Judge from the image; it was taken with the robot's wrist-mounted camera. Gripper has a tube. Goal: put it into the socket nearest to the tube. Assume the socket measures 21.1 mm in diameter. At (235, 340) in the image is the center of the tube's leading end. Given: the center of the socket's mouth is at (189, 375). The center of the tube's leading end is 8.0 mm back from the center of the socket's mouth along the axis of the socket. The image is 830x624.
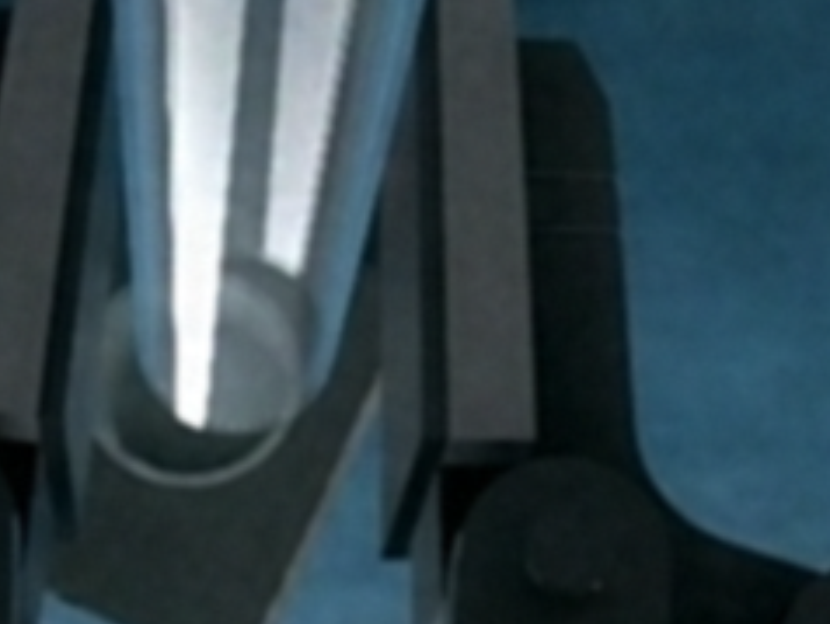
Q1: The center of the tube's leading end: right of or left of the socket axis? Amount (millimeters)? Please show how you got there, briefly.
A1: Leading end at (235, 340), socket at (189, 375)
Gap along the axis ≈ 8.0 mm
Pushed straight in, it lands at (239, 354)
Its miss has a component of 50.3 px right
Scale that way ≈ 9.59 px/mm
Offset = 50.3 / 9.59 = 5.2 mm
=> right, 5.2 mm
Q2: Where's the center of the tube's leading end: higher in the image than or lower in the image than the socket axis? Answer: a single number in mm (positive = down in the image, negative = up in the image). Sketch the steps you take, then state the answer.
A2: Leading end at (235, 340), socket at (189, 375)
Gap along the axis ≈ 8.0 mm
Pushed straight in, it lands at (239, 354)
Its miss has a component of 20.2 px up in the image
Scale that way ≈ 9.38 px/mm
Offset = 20.2 / 9.38 = 2.2 mm
=> -2.2
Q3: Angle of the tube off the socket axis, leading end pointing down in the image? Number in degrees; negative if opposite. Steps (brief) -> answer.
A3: Leading end at (235, 340)
50 mm back along its center line: (254, 139)
If it were straight, that would be at (205, 216)
The difference has a component of 77.2 px up in the image
At about 12.86 px/mm, that's 77.2 / 12.86 = 6.0 mm
Its tail end leans asin(6.0 / 50) = 7° that way, so its leading end points down in the image
=> 7
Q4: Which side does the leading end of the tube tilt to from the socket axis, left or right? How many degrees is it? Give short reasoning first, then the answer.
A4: Leading end at (235, 340)
50 mm back along its center line: (254, 139)
If it were straight, that would be at (205, 216)
The difference has a component of 48.4 px right
At about 13.38 px/mm, that's 48.4 / 13.38 = 3.6 mm
Its tail end leans asin(3.6 / 50) = 4° that way, so its leading end points left
=> left, 4°
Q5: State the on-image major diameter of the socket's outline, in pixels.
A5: 202 px
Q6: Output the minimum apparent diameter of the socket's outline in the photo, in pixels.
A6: 196 px
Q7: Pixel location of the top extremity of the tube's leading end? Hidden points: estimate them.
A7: (235, 248)
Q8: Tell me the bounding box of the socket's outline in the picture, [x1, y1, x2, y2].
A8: [89, 278, 289, 474]
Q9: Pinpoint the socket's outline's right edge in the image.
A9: (290, 373)
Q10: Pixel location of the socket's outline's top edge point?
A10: (189, 277)
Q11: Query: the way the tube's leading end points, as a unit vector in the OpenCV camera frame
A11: [-0.01, 0.49, 0.87]
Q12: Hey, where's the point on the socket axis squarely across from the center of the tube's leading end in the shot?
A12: (183, 362)
